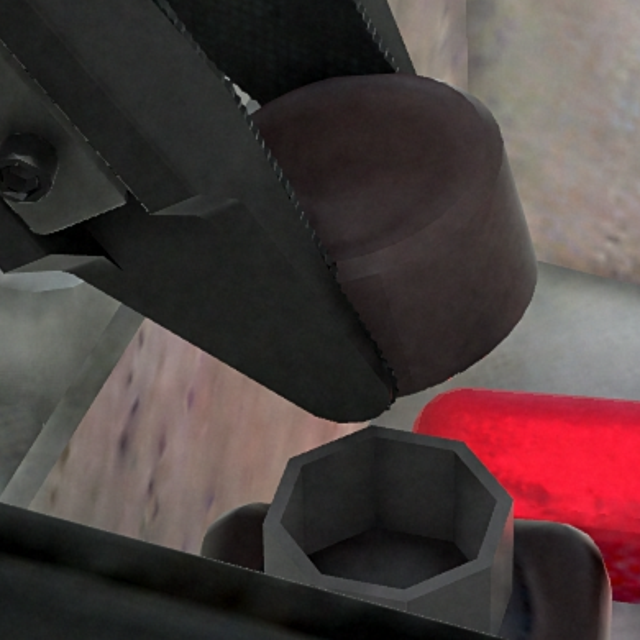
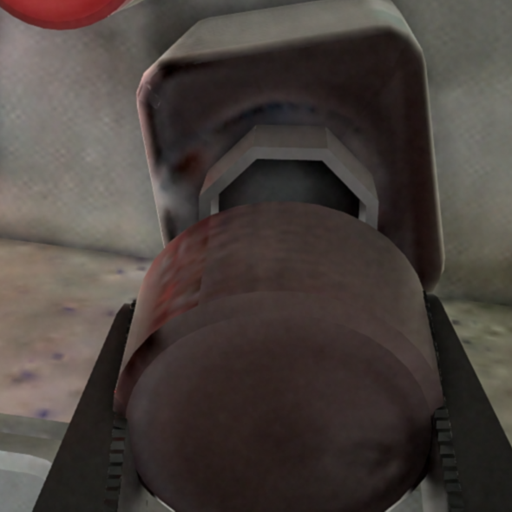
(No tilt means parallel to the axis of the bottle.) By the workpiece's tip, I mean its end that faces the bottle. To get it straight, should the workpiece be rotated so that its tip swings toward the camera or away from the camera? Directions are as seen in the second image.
Away from the camera

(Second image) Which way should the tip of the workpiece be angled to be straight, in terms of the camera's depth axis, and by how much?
Away from the camera, 13°

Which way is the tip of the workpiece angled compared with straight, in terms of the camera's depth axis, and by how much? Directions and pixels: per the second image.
Toward the camera, 13°

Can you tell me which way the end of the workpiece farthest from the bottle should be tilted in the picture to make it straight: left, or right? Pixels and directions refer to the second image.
Left
